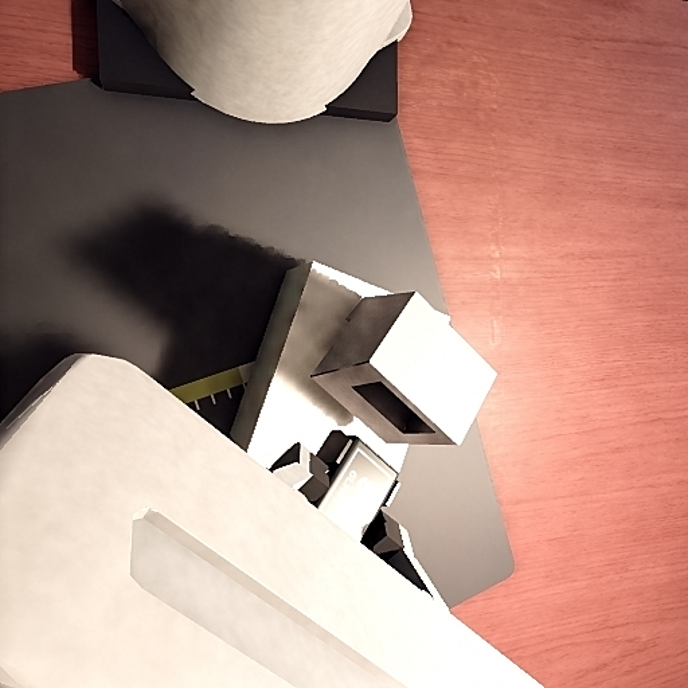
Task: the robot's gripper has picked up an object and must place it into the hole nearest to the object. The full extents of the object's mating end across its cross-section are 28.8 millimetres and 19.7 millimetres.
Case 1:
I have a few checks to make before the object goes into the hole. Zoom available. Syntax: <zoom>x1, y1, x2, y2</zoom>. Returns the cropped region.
<zoom>260, 310, 480, 530</zoom>
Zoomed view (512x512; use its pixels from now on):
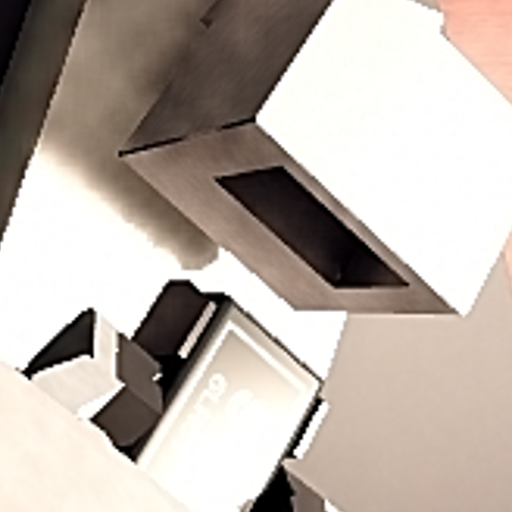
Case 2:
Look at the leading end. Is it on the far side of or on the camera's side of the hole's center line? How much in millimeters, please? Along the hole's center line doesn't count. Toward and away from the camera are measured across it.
far side, 0.4 mm
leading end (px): (251, 329)
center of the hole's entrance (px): (309, 231)
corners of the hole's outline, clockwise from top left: (212, 178), (281, 165), (412, 287), (333, 288)
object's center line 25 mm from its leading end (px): (175, 456)
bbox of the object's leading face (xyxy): [172, 278, 327, 379]
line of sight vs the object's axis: 72°
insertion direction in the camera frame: [0.53, -0.74, 0.42]
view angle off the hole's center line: 68°
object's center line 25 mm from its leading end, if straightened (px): (173, 456)
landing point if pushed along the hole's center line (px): (310, 232)
